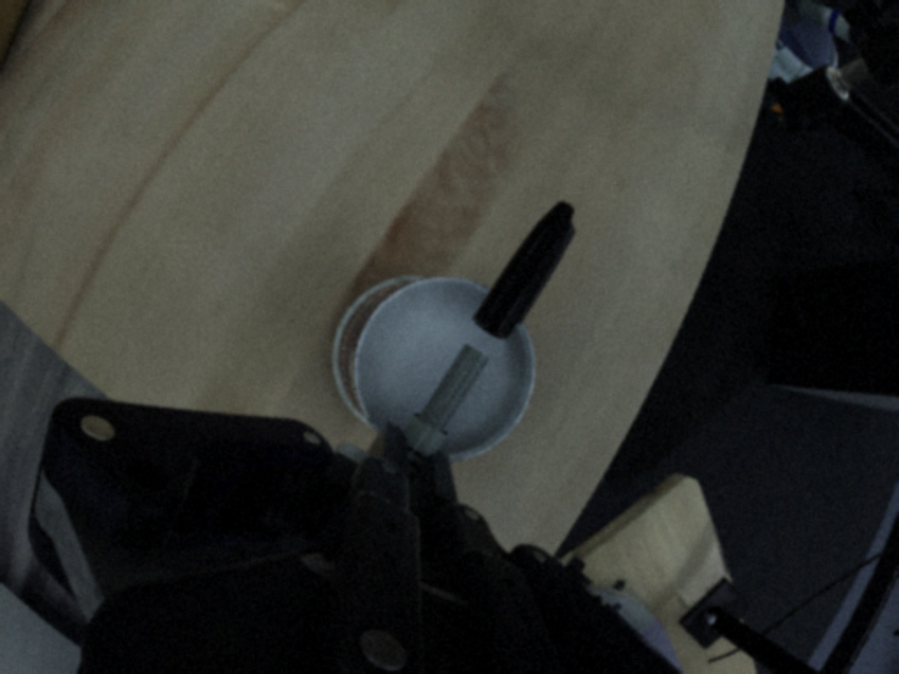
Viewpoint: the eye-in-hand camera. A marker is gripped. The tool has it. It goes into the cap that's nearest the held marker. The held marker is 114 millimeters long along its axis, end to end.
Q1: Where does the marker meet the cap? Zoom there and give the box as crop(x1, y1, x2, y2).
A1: crop(390, 290, 570, 470)
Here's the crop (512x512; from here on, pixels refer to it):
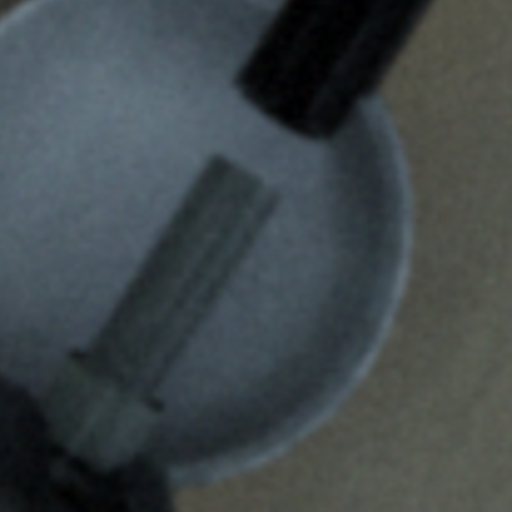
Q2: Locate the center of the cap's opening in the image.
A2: [280, 114]
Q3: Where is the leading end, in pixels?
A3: [248, 174]
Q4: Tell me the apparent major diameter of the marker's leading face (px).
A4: 82
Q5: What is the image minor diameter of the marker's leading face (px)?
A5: 3
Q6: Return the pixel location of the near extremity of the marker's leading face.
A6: [249, 173]
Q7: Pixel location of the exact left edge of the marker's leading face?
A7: [213, 152]
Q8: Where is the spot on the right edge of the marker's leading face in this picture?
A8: [283, 196]
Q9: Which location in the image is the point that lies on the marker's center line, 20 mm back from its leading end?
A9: [149, 328]
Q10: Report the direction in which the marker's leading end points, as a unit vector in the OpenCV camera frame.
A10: [0.54, -0.84, 0.02]
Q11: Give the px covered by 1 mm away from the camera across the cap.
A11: 1.4
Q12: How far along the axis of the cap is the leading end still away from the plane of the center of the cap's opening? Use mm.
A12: 7.7 mm
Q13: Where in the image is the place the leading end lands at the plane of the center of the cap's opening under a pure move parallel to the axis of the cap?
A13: [285, 115]
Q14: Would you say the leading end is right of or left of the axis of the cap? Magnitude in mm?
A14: 0.6 mm right
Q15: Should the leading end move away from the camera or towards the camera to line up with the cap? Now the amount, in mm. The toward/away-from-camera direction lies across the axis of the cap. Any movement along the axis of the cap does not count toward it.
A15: Can't tell exactly from this view: probably between 6.0 mm towards and 9.0 mm away. I'd look again from closer, or from another side.
